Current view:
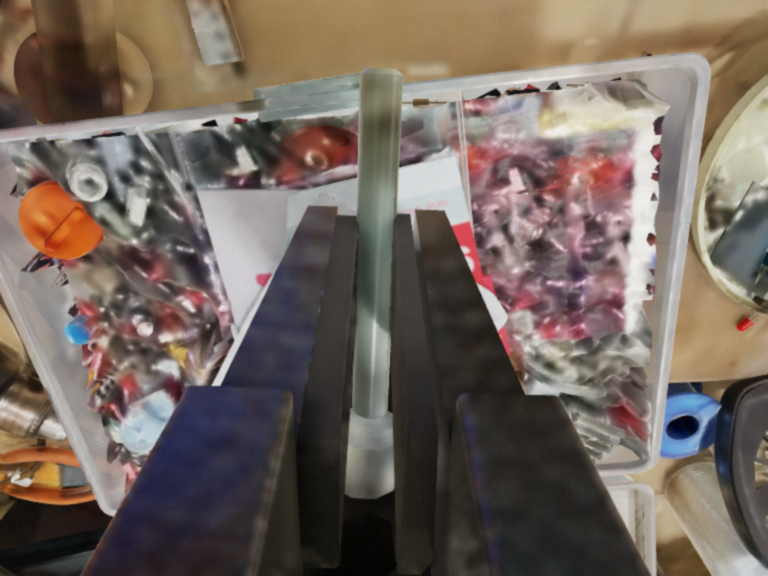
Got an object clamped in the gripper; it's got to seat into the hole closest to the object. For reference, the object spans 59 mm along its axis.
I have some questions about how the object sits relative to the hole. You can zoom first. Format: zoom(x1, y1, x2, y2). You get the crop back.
zoom(90, 126, 540, 576)
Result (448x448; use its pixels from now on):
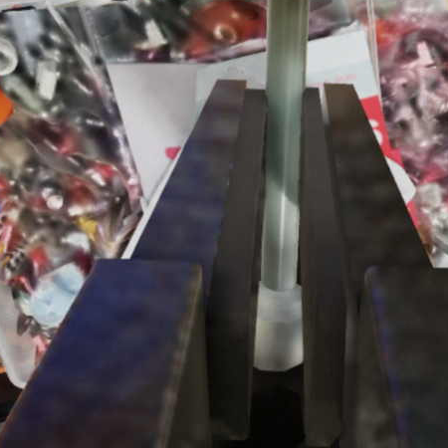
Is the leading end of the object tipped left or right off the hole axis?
Left
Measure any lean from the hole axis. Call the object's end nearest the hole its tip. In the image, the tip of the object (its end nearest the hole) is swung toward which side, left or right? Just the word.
left
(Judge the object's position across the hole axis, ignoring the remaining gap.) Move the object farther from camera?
No
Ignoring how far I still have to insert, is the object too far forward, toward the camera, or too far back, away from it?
It's too far back.
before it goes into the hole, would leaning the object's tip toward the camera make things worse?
yes
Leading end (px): [272, 355]
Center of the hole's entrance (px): [262, 421]
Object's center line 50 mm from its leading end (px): [294, 20]
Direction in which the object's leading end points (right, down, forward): [-0.07, 0.94, 0.34]
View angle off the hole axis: 40 degrees
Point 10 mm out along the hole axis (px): [254, 370]
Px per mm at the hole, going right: 6.9
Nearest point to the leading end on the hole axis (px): [257, 391]
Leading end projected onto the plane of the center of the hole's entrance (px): [276, 383]
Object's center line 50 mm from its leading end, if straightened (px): [229, 26]
